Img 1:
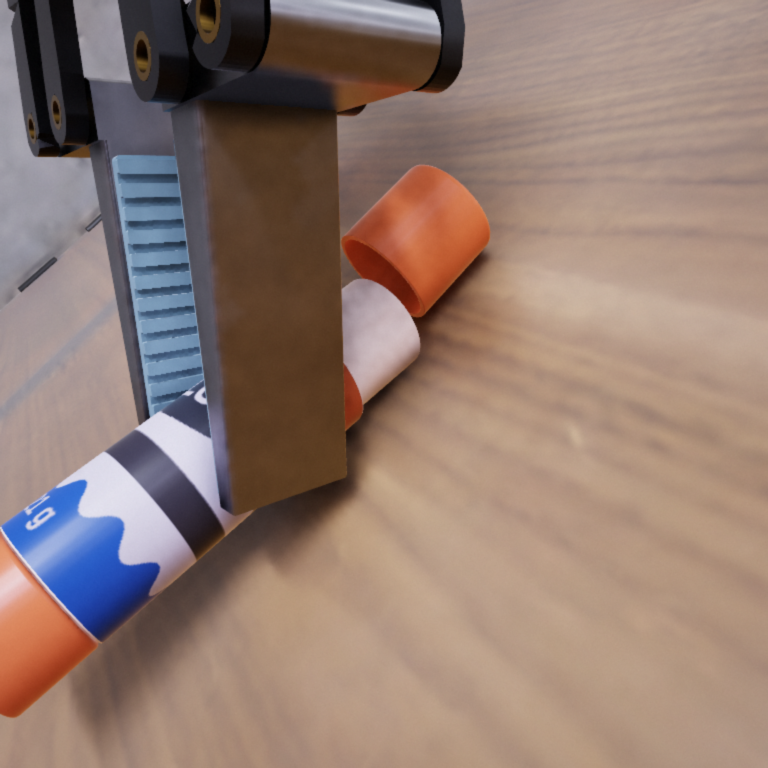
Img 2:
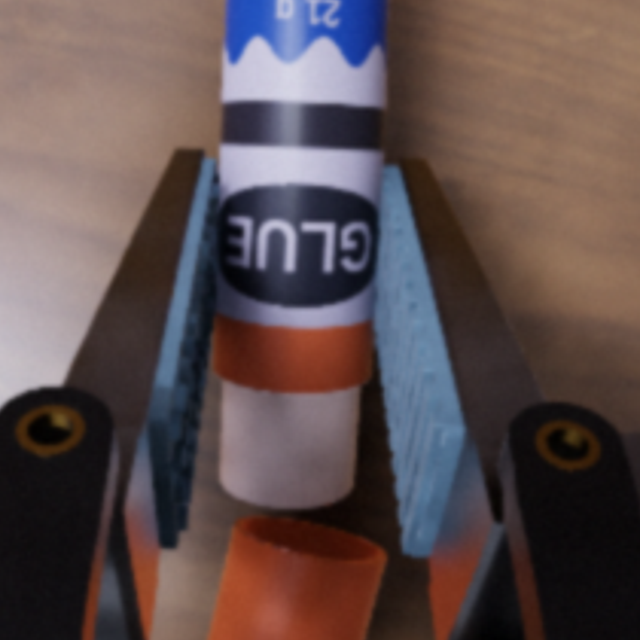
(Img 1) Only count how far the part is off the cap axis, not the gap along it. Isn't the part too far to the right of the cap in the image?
Yes

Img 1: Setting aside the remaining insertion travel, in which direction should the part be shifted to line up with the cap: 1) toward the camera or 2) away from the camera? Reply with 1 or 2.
2

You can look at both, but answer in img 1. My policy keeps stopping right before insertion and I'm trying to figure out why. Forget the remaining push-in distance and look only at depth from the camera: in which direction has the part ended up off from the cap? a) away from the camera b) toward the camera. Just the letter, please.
b

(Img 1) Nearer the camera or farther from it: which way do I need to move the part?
Farther from it.

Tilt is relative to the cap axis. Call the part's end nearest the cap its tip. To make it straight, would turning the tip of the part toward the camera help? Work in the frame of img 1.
Yes

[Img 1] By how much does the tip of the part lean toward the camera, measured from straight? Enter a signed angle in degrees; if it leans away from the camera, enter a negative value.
-16°

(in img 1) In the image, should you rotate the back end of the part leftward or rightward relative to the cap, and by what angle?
Rightward, 8°
